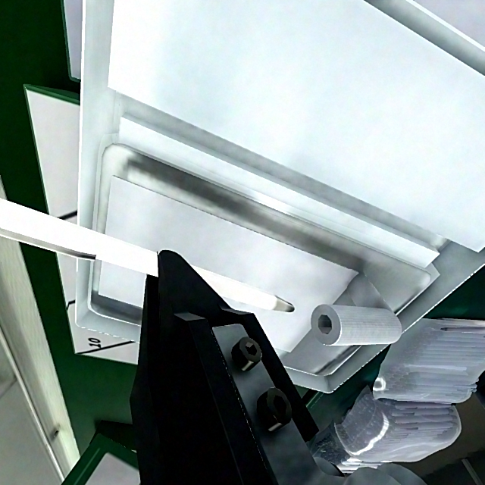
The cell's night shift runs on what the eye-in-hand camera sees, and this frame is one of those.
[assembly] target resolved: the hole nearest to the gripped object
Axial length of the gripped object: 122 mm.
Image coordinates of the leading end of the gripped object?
x=292, y=308

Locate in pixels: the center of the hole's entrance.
x=324, y=324

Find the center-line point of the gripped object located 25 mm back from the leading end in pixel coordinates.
x=251, y=295

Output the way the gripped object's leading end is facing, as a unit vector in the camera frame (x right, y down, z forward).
[0.81, 0.37, 0.45]

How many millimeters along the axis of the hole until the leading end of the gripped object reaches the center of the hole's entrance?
20.0 mm

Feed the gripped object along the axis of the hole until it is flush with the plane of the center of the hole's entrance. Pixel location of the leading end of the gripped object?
x=323, y=310

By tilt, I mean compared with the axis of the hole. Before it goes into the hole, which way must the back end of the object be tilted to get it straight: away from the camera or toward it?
The back end must be tilted 6° away from the camera.

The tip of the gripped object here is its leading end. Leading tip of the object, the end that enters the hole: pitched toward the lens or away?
Away

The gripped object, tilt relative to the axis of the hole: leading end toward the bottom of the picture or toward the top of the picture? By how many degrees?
10° down

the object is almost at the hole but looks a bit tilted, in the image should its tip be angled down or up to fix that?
its tip should be angled up.

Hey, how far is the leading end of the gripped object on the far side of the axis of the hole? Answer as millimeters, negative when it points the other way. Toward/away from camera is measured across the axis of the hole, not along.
0.4

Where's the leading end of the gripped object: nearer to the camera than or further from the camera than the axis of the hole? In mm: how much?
0.4 mm further
